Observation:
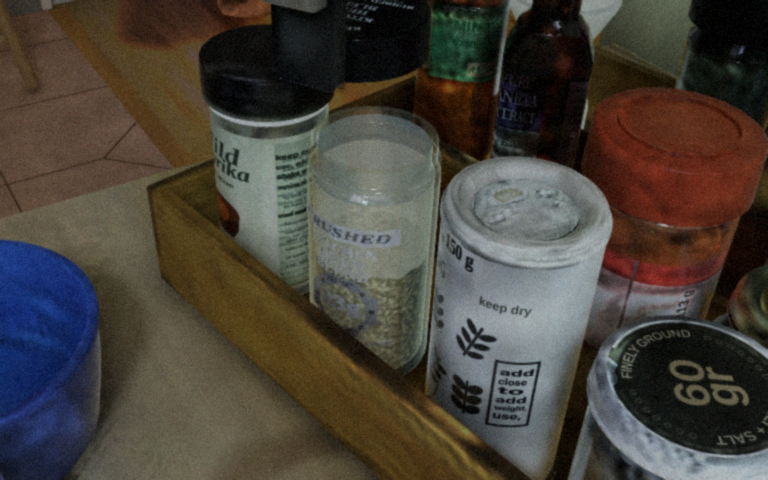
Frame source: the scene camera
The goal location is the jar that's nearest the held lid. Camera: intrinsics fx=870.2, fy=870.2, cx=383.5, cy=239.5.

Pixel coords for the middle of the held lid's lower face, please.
(353, 47)
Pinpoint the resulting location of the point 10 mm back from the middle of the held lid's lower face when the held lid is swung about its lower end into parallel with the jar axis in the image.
(354, 18)
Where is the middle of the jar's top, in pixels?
(375, 137)
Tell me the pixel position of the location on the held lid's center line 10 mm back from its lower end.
(354, 18)
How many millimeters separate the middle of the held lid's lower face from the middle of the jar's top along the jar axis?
30.7 mm
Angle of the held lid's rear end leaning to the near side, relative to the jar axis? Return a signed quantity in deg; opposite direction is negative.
0
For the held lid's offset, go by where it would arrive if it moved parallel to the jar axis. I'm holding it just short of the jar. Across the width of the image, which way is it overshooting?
To the left.
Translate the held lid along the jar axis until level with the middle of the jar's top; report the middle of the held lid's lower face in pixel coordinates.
(352, 130)
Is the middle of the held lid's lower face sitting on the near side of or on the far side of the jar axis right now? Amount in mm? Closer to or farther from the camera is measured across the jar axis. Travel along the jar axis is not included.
Far side, 4.5 mm
